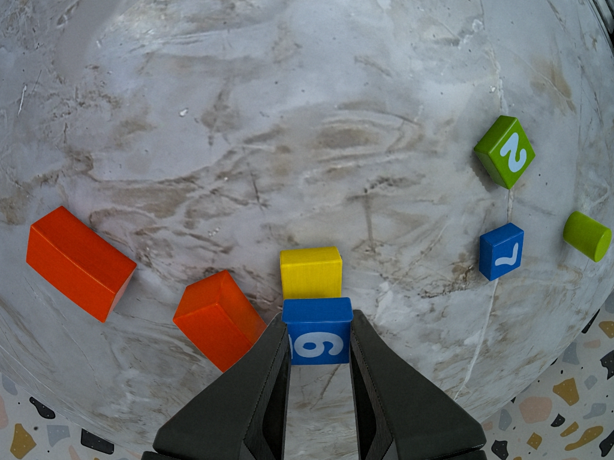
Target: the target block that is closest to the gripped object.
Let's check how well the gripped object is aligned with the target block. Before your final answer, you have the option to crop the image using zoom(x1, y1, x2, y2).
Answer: zoom(240, 240, 400, 400)
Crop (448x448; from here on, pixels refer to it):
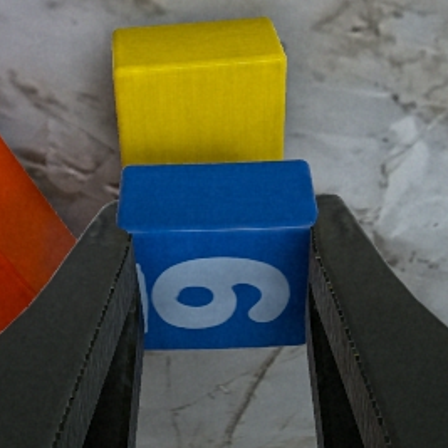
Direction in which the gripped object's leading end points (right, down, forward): [0.01, -0.44, 0.90]
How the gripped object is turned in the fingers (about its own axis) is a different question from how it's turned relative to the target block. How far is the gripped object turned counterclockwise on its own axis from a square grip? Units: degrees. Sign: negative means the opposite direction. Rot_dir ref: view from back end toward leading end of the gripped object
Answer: -0.6
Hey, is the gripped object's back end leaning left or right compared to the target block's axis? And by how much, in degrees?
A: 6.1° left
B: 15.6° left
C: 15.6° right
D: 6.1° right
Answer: A
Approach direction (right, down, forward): [-0.10, -0.41, 0.90]
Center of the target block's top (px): (203, 135)
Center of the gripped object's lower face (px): (216, 225)
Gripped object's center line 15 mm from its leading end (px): (219, 297)
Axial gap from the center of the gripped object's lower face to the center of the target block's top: 16.5 mm
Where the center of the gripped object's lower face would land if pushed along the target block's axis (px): (205, 161)
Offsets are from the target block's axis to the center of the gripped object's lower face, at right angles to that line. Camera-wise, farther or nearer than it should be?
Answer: Farther
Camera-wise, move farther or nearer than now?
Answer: Nearer
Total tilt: 6.1°
